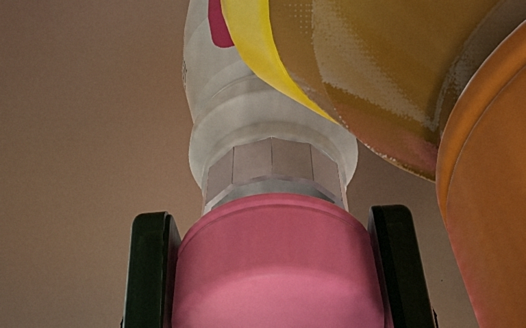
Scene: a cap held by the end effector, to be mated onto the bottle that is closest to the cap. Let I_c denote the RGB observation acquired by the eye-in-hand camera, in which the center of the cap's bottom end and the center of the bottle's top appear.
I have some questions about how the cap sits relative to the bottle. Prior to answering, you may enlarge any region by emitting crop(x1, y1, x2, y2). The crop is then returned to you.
crop(110, 8, 430, 328)
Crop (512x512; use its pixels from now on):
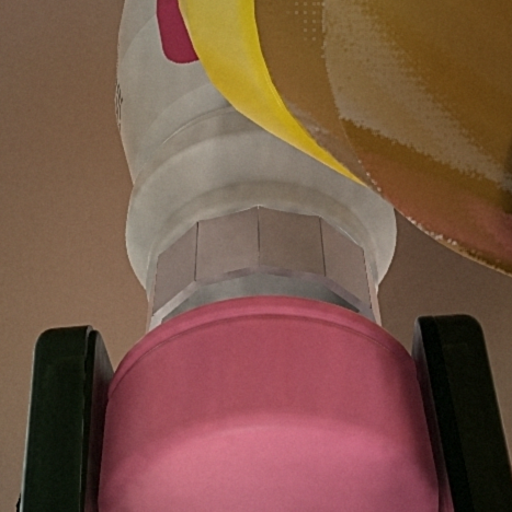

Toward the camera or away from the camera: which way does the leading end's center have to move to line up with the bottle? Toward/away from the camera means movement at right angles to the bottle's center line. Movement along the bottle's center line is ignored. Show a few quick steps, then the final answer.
Leading end at [265, 405], bottle at [263, 354]
Gap along the axis ≈ 14.0 mm
Pushed straight on, it lands at [263, 325]
Its miss has a component of 28.8 px toward the camera
Scale that way ≈ 4.99 px/mm
Offset = 28.8 / 4.99 = 5.8 mm
Final answer: Away
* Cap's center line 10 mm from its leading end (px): [268, 470]
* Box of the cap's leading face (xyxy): [106, 289, 423, 499]
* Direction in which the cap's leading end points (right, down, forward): [-0.01, -0.64, 0.76]
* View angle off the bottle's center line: 47°
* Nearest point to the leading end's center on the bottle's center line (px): [265, 434]
